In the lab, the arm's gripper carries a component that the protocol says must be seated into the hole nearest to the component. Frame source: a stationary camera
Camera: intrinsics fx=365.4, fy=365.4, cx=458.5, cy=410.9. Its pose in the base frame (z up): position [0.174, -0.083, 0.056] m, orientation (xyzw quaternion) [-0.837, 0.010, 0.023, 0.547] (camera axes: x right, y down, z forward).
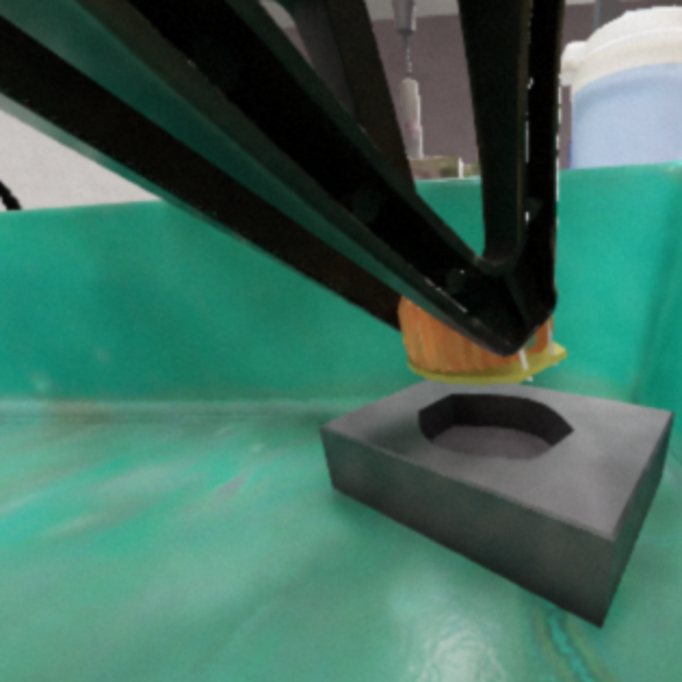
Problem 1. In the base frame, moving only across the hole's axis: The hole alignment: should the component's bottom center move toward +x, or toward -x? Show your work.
Move to the right ≈ 2.1 mm, along [1.00, -0.05, 0.00]
Move away from the viewer ≈ -2.4 mm, along [0.05, 1.00, 0.00]
x: 2.1 × 1.0 + -2.4 × 0.05 = 2.0 mm
Answer: +x

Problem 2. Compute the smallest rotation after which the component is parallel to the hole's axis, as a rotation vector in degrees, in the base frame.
[-2, 5, 0]

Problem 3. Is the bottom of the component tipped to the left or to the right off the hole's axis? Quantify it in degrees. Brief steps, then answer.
Bottom at (479, 360)
10 mm back along its center line: (473, 313)
If it were straight, that would be at (477, 312)
The difference has a component of 4.1 px to the left
At about 4.91 px/mm, that's 4.1 / 4.91 = 0.8 mm
Its back end leans asin(0.8 / 10) = 5° that way, so its bottom points to the right
Answer: 5° right

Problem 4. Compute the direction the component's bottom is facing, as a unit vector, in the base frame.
[0.09, 0.03, -1.00]
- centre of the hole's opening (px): (490, 420)
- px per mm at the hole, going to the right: 4.5
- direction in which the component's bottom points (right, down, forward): [0.14, 0.89, 0.43]
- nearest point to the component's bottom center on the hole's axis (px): (489, 363)
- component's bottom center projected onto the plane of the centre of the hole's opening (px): (480, 415)
